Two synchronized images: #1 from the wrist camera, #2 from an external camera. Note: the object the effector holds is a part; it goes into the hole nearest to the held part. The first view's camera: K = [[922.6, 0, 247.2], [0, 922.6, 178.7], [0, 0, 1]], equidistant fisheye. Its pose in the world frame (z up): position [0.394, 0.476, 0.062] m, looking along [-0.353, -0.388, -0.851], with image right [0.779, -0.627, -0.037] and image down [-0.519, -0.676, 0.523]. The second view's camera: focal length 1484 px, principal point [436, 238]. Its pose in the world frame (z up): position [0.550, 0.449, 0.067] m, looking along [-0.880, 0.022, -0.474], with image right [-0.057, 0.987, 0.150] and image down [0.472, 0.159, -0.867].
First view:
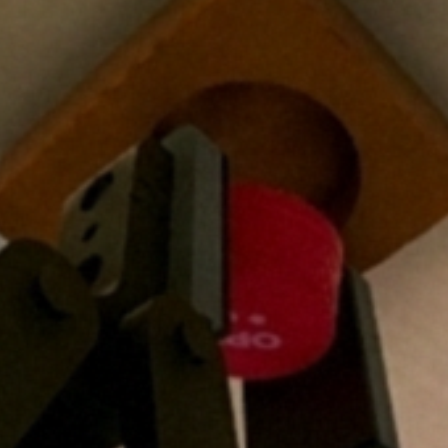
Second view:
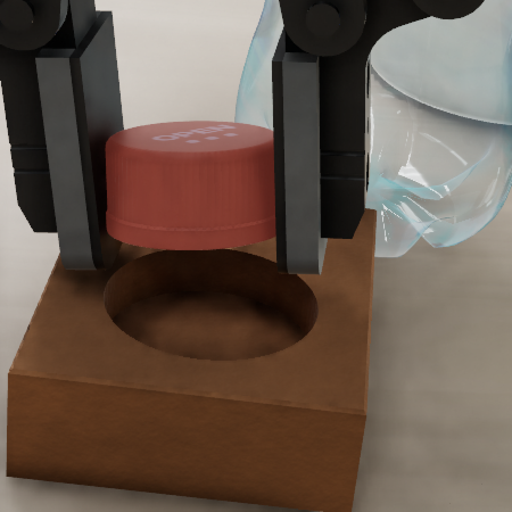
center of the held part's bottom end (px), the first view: [246, 249]
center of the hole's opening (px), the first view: [250, 180]
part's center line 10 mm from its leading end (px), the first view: [238, 302]
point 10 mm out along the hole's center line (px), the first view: [248, 215]
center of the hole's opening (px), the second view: [212, 300]
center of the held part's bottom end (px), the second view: [197, 226]
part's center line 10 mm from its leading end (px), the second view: [196, 166]
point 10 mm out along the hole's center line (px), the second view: [217, 247]
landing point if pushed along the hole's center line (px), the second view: [192, 286]
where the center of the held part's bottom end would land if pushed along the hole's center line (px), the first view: [249, 207]
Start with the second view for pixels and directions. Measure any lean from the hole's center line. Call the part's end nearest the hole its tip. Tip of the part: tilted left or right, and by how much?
Right by 6°
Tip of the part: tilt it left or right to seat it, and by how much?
Left by 6°
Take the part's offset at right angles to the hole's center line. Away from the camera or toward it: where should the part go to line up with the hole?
Toward it
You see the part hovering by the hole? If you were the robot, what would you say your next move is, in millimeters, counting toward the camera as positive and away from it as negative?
+4.0 mm
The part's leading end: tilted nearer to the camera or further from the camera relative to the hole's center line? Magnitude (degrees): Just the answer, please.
14° nearer
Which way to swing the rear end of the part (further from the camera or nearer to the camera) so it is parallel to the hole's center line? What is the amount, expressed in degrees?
14° nearer
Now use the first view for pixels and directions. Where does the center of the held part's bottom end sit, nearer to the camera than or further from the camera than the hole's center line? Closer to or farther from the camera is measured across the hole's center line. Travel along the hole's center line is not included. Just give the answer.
further
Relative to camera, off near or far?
Far
